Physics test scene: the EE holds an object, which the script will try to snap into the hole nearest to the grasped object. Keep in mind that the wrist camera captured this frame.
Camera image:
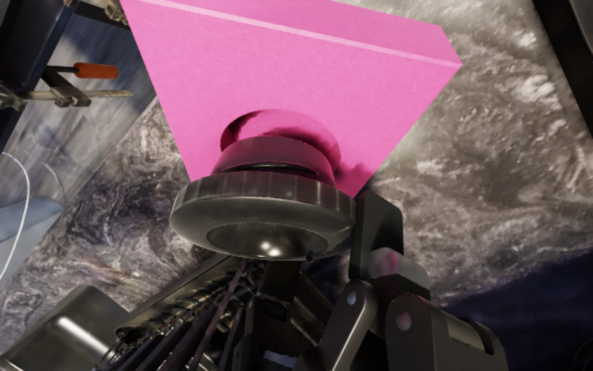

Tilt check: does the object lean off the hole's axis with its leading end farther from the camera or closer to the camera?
closer

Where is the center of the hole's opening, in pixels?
[281, 157]

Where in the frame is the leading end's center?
[275, 172]

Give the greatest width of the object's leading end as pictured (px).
113 px

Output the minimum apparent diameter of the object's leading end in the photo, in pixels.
62 px

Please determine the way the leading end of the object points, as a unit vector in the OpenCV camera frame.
[0.04, -0.87, 0.50]

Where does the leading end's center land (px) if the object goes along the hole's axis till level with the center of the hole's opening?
[277, 154]

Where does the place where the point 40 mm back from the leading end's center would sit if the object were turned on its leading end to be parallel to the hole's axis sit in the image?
[268, 239]
